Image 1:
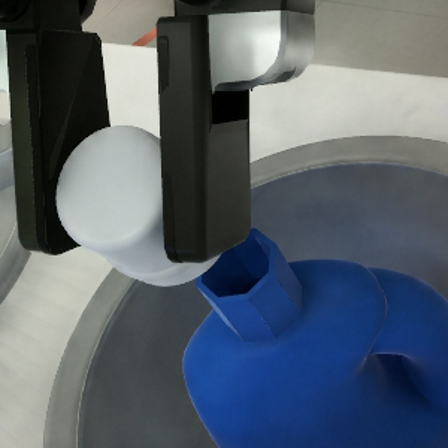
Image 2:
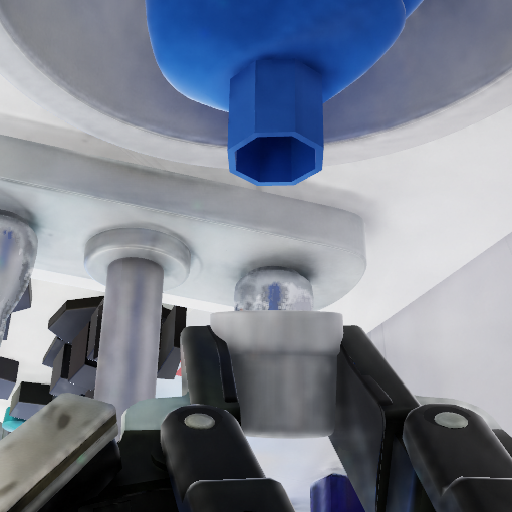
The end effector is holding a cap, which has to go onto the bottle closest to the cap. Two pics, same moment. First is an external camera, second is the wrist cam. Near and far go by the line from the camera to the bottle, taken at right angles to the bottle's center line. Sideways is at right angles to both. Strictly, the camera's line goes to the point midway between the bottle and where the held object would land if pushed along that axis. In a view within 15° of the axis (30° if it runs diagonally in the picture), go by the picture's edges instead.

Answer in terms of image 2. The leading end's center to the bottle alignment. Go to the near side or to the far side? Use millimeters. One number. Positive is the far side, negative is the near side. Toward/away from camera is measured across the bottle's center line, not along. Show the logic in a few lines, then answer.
Image 2: leading end at (275, 313), bottle at (275, 160)
Image 1: leading end at (172, 219), bottle at (235, 264)
Let g be the gap along the axis, d the offset away from image 2's camera, and s the offset to the right in image 2
s ≈ -0.1 mm
In image 2 it looks 29.7 mm out along the axis: 0.82 g + 0.57 d = 29.7
In image 1 it looks 13.6 mm out along the axis: 0.65 g - 0.63 d - 0.41 s = 13.6
Solving: g = 29.8 mm, d = 9.2 mm
Answer: -9.2
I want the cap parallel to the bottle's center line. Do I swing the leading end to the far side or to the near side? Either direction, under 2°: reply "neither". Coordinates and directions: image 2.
Far side
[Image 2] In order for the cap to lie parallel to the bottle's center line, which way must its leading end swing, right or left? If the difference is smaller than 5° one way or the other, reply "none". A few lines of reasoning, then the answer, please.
Leading end at (275, 313)
20 mm back along its center line: (276, 417)
If it were straight, that would be at (275, 412)
The difference has a component of 0.9 px right
At about 5.43 px/mm, that's 0.9 / 5.43 = 0.2 mm
Its back end leans asin(0.2 / 20) = 1° that way, so its leading end points left
Answer: none
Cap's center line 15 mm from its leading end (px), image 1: (133, 198)
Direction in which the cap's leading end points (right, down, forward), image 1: [0.36, 0.25, 0.90]
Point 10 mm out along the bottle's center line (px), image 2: (275, 202)
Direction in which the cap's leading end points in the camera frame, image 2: [0.01, -0.99, 0.12]
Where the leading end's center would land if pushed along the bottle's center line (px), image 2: (275, 185)
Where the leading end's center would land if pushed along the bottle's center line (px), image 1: (230, 300)
